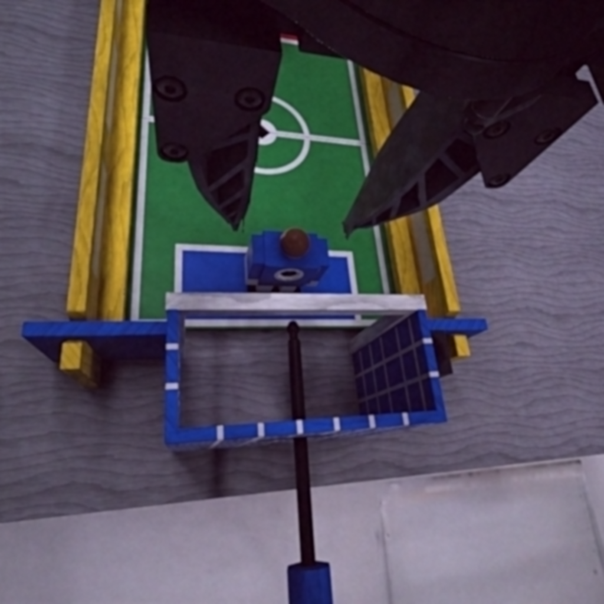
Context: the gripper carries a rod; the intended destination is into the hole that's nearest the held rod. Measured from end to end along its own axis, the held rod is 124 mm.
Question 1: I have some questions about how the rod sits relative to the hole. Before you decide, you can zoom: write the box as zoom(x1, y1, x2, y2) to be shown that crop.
zoom(220, 240, 380, 400)
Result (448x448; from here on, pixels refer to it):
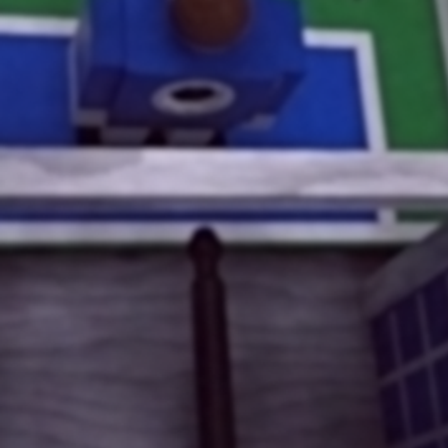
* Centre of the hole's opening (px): (193, 97)
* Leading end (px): (203, 227)
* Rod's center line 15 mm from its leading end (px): (210, 331)
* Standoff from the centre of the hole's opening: 21 mm
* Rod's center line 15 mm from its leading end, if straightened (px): (211, 331)

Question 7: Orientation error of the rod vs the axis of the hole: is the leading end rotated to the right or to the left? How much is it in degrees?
0.7 degrees right

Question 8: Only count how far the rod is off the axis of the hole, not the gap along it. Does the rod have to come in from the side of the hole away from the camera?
No
